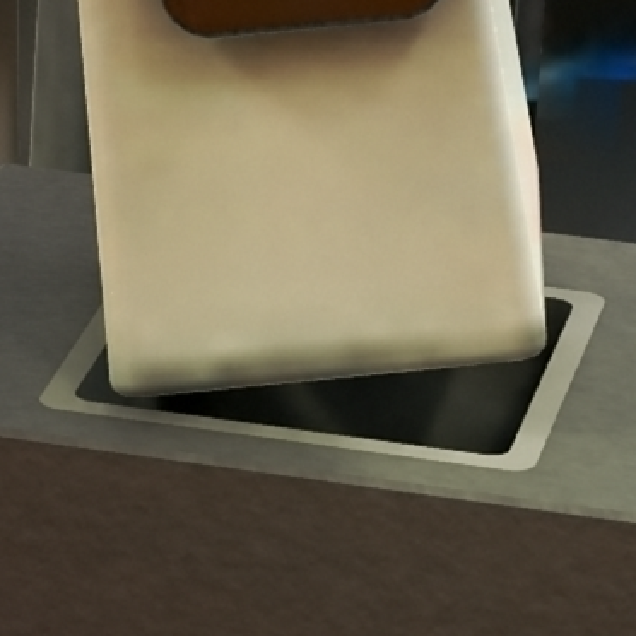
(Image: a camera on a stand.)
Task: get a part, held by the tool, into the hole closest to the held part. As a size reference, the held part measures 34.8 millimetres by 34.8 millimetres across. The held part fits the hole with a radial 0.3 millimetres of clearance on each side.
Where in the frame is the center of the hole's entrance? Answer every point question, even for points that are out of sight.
(330, 348)
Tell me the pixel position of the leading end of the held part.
(332, 287)
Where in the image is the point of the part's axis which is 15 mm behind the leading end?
(310, 121)
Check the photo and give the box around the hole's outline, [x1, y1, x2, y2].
[70, 248, 575, 457]
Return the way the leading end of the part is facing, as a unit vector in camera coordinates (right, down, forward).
[0.12, 0.88, 0.46]
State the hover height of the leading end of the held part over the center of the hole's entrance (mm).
5 mm
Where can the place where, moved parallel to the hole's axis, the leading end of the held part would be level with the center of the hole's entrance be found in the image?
(328, 346)
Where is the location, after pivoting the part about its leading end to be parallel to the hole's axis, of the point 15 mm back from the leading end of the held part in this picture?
(343, 115)
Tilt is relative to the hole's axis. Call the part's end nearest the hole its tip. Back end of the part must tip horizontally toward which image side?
Right
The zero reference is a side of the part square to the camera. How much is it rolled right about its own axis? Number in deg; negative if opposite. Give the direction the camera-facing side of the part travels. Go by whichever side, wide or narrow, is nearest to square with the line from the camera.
-4
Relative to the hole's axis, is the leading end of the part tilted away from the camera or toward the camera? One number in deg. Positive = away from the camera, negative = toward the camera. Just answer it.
5
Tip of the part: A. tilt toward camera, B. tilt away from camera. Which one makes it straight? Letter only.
A
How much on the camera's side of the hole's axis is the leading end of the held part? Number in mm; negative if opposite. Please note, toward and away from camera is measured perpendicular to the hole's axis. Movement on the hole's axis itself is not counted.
0
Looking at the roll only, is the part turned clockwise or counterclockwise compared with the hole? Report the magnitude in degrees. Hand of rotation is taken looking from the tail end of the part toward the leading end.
counterclockwise, 10 degrees
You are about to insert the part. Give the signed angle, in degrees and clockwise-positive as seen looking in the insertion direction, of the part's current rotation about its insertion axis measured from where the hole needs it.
-10°
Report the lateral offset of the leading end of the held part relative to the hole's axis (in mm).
0 mm
